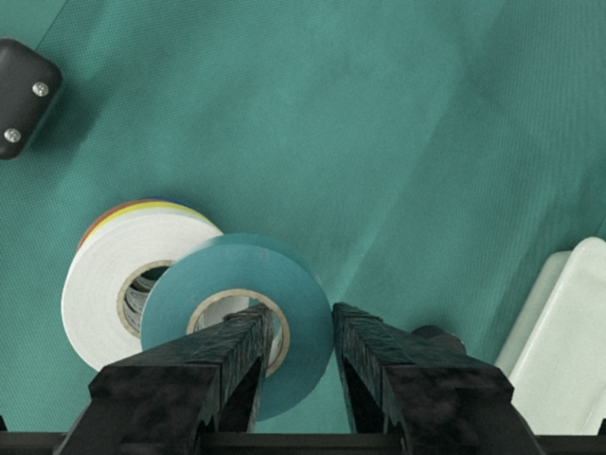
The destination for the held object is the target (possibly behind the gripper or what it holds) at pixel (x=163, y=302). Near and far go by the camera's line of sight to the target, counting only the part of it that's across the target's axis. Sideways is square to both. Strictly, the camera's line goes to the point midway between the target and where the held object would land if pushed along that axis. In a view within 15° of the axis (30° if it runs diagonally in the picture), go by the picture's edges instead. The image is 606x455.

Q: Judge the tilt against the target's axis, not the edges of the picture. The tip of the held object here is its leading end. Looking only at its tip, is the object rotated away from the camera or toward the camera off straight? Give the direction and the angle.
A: Away from the camera, 10°
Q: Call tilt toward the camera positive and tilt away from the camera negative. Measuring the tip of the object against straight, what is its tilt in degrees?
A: -10°
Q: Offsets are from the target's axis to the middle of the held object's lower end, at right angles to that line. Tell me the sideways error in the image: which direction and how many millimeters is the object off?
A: Right, 25.0 mm
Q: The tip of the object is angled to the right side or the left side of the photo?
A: It is angled to the right side.
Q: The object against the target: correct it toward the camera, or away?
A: toward the camera
